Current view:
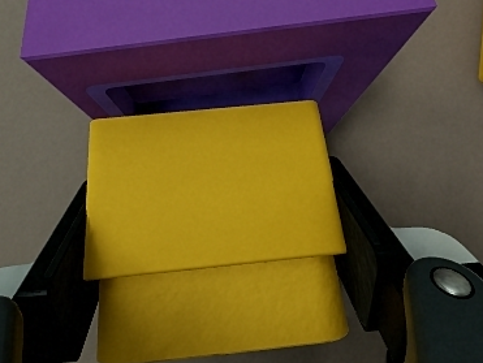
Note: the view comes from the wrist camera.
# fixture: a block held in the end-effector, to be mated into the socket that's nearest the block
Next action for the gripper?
Roll the block 2° counterclockwise, as seen from its tail end. Shift the block 0.46 cm right. Then slide it straight in.
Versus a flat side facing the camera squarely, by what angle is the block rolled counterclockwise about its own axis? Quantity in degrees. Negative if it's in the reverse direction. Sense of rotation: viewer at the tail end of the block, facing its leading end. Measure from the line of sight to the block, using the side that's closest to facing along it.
1
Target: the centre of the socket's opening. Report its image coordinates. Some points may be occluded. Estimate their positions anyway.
(218, 99)
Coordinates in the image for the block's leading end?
(207, 128)
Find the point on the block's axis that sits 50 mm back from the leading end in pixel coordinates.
(222, 312)
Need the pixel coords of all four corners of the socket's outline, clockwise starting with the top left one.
(101, 89), (328, 60), (304, 107), (136, 128)
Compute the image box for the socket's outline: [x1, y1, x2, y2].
[101, 60, 328, 128]
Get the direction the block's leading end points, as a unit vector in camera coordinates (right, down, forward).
[-0.10, -0.93, 0.36]
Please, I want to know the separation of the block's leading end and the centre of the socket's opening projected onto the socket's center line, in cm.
0.95 cm
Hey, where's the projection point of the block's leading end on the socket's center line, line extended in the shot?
(221, 126)
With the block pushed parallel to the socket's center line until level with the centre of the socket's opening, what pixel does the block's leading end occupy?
(204, 100)
